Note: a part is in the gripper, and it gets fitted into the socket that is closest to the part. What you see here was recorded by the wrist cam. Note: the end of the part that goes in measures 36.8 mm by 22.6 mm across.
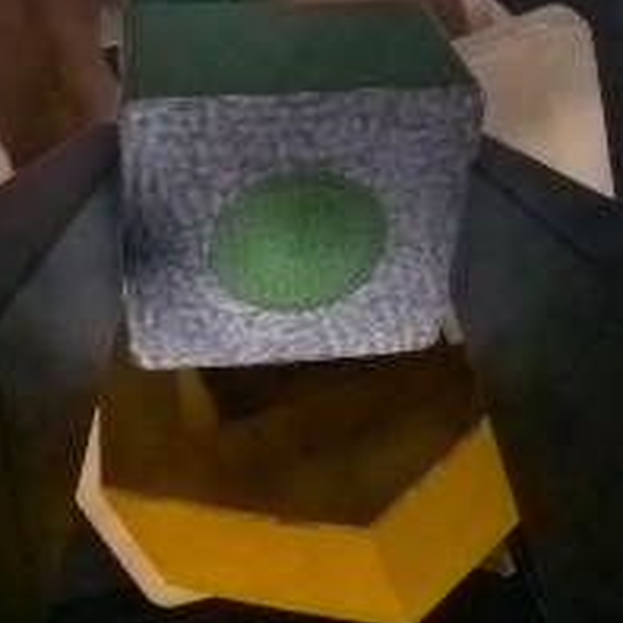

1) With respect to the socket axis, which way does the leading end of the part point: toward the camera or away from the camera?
away
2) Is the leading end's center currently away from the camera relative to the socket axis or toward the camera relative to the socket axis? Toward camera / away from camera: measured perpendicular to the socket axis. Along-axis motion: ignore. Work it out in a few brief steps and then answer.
Leading end at (275, 303), socket at (308, 329)
Gap along the axis ≈ 15.9 mm
Pushed straight in, it lands at (309, 384)
Its miss has a component of 51.6 px toward the camera
Scale that way ≈ 4.79 px/mm
Offset = 51.6 / 4.79 = 10.8 mm
=> toward
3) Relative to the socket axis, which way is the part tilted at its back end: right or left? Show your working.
Leading end at (275, 303)
30 mm back along its center line: (285, 99)
If it were straight, that would be at (197, 107)
The difference has a component of 85.5 px right
At about 9.11 px/mm, that's 85.5 / 9.11 = 9.4 mm
Its back end leans asin(9.4 / 30) = 18° that way, so its leading end points left
=> right
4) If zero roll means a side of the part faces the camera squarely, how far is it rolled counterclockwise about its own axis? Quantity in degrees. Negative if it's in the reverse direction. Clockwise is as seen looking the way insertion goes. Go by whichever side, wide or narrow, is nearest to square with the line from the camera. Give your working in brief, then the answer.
Across its leading end, its midline runs from (131, 310) to (413, 292)
Square to the camera, that would run from (133, 293) to (417, 308)
So it's rolled about 10° counterclockwise
=> 10
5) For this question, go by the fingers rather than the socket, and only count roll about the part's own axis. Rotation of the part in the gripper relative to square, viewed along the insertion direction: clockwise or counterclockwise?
Counterclockwise
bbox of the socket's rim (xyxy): [171, 233, 468, 434]
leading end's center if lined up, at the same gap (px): (277, 249)
